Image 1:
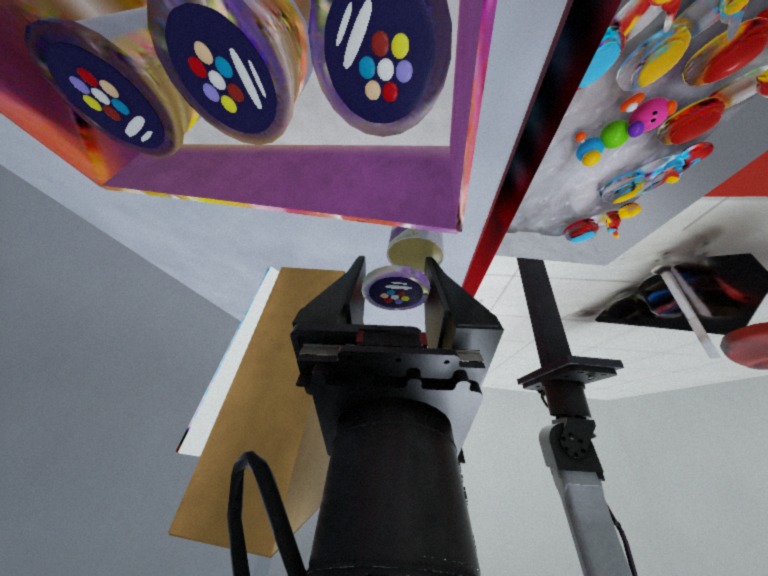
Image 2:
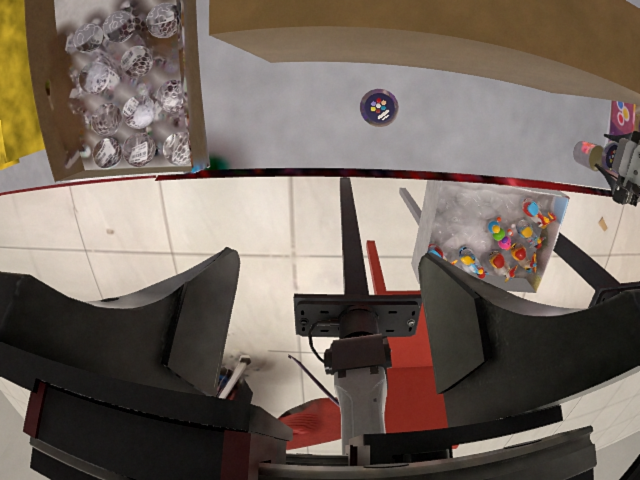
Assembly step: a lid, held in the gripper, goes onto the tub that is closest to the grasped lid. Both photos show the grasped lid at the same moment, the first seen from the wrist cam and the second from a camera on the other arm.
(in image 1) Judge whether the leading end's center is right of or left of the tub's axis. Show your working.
Leading end at (395, 287), tub at (414, 257)
Gap along the axis ≈ 28.8 mm
Pushed straight on, it lands at (399, 255)
Its miss has a component of 15.6 px left
Scale that way ≈ 1.3 px/mm
Offset = 15.6 / 1.3 = 12.0 mm
So: Left
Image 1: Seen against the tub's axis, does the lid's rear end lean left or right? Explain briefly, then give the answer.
Leading end at (395, 287)
10 mm back along its center line: (395, 299)
If it were straight, that would be at (394, 299)
The difference has a component of 1.1 px right
At about 1.46 px/mm, that's 1.1 / 1.46 = 0.8 mm
Its rear end leans asin(0.8 / 10) = 5° that way, so its leading end points left
So: Right
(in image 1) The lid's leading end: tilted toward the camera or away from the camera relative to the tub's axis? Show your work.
Leading end at (395, 287)
10 mm back along its center line: (395, 299)
If it were straight, that would be at (394, 299)
The difference has a component of 0.5 px toward the camera
At about 0.7 px/mm, that's 0.5 / 0.7 = 0.7 mm
Its rear end leans asin(0.7 / 10) = 4° that way, so its leading end points away from the camera
So: Away
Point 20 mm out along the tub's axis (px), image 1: (413, 278)
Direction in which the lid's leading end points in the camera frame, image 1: [0.05, -0.81, 0.58]
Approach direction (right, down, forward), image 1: [0.12, -0.85, 0.52]
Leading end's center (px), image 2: (610, 155)
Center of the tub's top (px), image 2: (597, 158)
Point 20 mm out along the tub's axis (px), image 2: (605, 161)
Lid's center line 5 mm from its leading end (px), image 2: (613, 156)
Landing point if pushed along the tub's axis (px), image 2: (599, 151)
